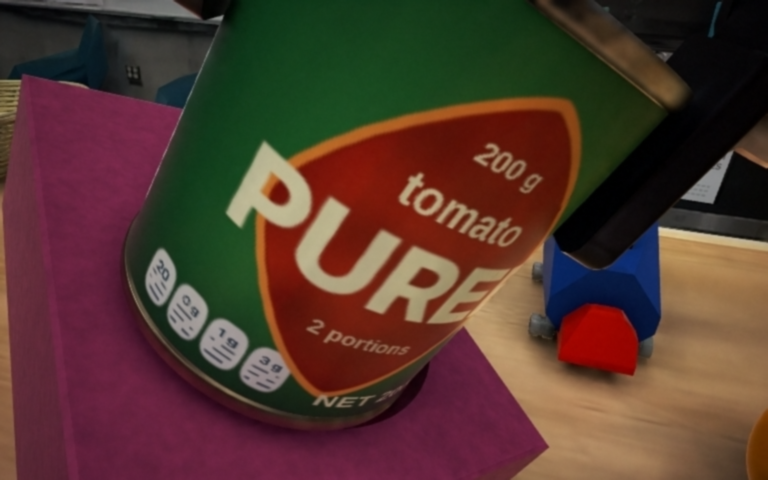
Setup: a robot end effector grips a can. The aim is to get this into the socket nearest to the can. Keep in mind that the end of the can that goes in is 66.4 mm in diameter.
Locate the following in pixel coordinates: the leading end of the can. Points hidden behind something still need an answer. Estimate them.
(283,291)

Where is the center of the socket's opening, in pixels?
(302,292)

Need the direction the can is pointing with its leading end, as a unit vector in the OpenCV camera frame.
[-0.53, 0.71, 0.46]

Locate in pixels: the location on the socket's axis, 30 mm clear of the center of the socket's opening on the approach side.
(361,192)

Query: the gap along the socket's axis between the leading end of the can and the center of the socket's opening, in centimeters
0.27

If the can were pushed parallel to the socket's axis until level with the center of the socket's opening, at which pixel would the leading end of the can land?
(279,299)

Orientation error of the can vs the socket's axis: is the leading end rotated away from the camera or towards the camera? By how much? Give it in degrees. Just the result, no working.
1° towards

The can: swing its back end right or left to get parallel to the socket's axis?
left

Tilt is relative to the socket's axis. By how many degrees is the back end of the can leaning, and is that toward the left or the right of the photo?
3°, toward the right.

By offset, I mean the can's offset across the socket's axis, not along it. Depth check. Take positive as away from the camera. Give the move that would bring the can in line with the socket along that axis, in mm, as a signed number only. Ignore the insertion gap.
+6.2
